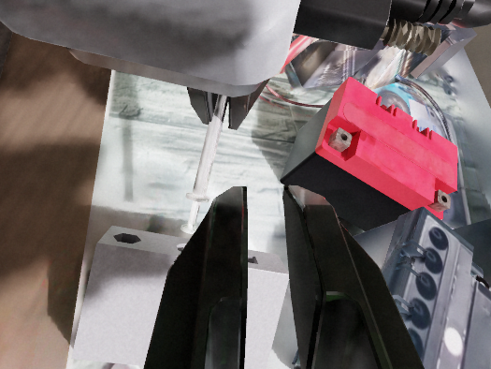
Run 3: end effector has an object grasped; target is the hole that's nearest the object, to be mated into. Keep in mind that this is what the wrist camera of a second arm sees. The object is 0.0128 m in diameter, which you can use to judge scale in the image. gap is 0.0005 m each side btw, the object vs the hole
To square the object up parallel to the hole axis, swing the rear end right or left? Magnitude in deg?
0 degrees
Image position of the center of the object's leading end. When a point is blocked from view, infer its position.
[190, 230]
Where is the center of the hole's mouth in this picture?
[189, 248]
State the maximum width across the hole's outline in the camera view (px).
27 px
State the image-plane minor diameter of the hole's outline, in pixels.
10 px
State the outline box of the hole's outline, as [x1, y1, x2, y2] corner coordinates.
[176, 243, 203, 254]
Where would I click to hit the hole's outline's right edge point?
[203, 251]
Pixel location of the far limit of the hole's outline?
[190, 244]
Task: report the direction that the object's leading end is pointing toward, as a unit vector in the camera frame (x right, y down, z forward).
[-0.24, 0.97, 0.07]
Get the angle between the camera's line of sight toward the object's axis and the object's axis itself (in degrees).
71 degrees
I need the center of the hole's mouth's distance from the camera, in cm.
18.4 cm
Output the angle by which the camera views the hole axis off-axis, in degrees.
69 degrees
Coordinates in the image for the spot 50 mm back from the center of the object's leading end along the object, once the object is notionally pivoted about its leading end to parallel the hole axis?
[212, 137]
